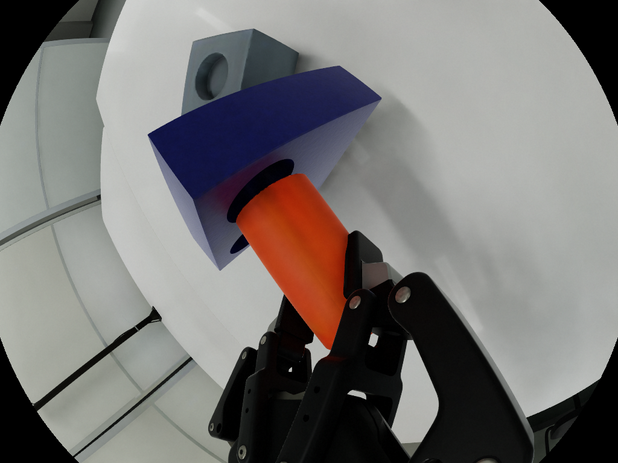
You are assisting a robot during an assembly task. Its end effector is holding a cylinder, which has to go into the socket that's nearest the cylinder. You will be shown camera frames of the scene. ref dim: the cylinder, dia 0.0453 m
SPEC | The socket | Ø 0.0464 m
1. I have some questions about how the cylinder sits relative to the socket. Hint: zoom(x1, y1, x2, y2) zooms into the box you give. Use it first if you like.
zoom(120, 100, 370, 350)
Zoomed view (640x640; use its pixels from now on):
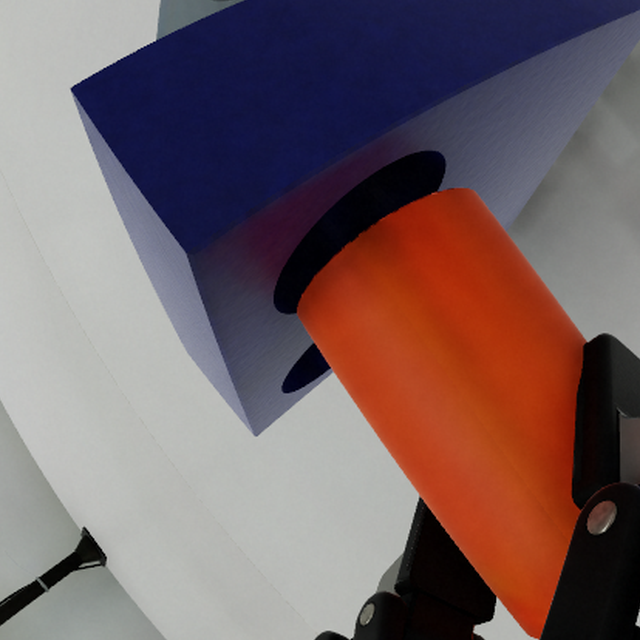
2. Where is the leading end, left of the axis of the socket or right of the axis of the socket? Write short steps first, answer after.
Leading end at (388, 257), socket at (363, 235)
Gap along the axis ≈ 6.2 mm
Pushed straight in, it lands at (369, 236)
Its miss has a component of 4.1 px right
Scale that way ≈ 4.79 px/mm
Offset = 4.1 / 4.79 = 0.9 mm
=> right
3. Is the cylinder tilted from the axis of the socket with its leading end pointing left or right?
right
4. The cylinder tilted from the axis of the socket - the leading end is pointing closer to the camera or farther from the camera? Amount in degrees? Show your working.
If it were straight, the cylinder would be seen about 75° from end-on
It's seen about 74° from end-on
Its tail end leans 75 - 74 = 1° closer to the camera, so its leading end points farther from the camera
=> 1° farther
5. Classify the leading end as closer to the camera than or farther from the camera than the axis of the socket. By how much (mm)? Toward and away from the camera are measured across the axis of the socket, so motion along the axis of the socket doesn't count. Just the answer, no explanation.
3.5 mm farther
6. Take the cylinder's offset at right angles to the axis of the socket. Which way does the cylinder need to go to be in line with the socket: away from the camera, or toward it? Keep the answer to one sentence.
It needs to go toward the camera.
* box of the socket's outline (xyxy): [273, 151, 445, 314]
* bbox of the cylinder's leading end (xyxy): [295, 186, 476, 321]
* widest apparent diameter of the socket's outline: 226 px
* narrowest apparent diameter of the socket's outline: 72 px
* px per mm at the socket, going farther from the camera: 1.5
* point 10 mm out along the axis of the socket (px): (395, 269)
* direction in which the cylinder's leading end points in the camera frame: [-0.58, -0.81, 0.08]
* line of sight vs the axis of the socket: 72°
